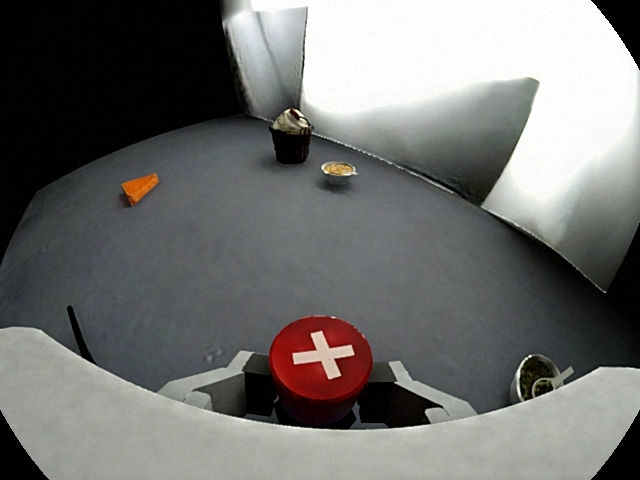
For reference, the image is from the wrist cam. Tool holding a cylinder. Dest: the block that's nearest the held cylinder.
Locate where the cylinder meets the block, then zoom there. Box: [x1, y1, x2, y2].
[240, 270, 450, 480]
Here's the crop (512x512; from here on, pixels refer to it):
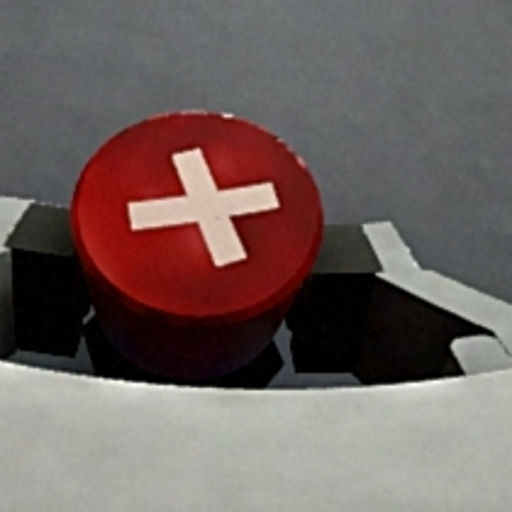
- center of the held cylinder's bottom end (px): x=189, y=293
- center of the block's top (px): x=182, y=348
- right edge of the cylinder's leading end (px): x=284, y=291
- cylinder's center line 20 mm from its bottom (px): x=194, y=242
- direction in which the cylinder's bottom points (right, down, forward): [-0.04, 0.82, 0.57]
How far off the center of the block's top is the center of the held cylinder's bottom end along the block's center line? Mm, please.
Hard to tell from nearly end-on: about 0 to 12 mm. A side view would help.
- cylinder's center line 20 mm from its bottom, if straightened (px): x=193, y=255
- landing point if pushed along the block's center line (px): x=189, y=296
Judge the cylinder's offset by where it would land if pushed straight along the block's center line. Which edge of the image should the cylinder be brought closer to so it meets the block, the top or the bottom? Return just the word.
bottom
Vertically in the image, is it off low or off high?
High
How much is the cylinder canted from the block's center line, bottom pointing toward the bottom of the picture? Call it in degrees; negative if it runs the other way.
5.5
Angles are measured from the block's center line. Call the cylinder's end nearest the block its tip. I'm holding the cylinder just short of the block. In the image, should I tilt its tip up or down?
Up
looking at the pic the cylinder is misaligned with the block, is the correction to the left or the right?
to the left
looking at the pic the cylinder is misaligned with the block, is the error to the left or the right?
to the right
